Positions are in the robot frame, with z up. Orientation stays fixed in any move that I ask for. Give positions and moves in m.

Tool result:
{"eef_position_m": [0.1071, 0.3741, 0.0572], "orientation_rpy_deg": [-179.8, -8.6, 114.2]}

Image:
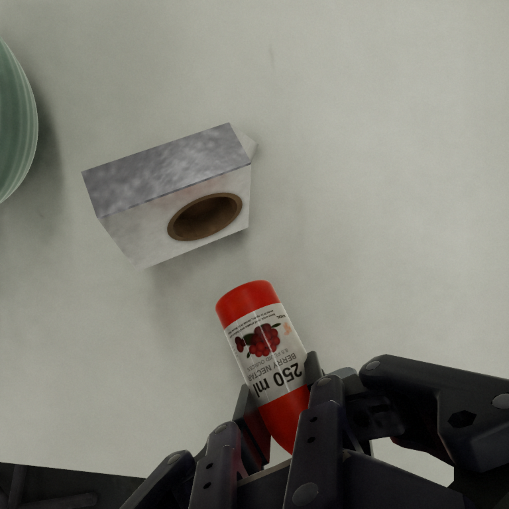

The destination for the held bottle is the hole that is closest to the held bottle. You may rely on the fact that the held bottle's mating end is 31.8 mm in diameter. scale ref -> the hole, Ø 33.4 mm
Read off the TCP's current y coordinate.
0.3741
